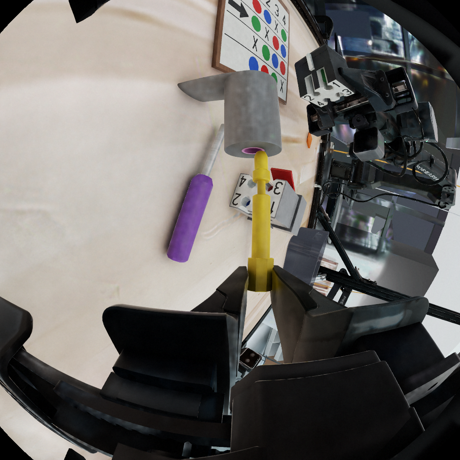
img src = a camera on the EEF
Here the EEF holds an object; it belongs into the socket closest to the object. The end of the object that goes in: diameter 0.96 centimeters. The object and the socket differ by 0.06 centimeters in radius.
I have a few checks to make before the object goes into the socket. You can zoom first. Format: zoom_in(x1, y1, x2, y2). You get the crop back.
zoom_in(220, 130, 320, 230)
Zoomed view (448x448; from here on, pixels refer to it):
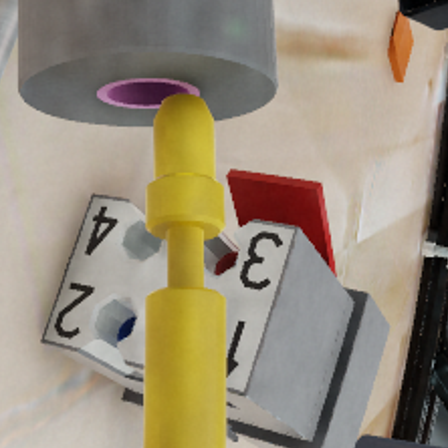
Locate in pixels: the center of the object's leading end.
(183, 101)
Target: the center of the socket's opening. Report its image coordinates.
(148, 94)
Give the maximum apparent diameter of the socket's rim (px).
83
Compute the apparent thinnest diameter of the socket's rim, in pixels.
24
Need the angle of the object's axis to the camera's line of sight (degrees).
64
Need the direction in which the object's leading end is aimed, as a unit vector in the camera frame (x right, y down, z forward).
[0.03, -1.00, 0.08]
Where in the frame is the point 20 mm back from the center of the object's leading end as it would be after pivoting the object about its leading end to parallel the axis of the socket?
(186, 256)
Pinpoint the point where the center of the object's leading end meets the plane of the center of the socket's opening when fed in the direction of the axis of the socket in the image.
(182, 85)
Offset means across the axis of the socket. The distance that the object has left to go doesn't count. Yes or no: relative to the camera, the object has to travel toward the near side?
No
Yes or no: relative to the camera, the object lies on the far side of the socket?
No
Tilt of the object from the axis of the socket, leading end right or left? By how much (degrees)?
1 degree right
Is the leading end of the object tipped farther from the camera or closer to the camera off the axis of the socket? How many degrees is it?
9 degrees farther
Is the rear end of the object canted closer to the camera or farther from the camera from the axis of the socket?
closer
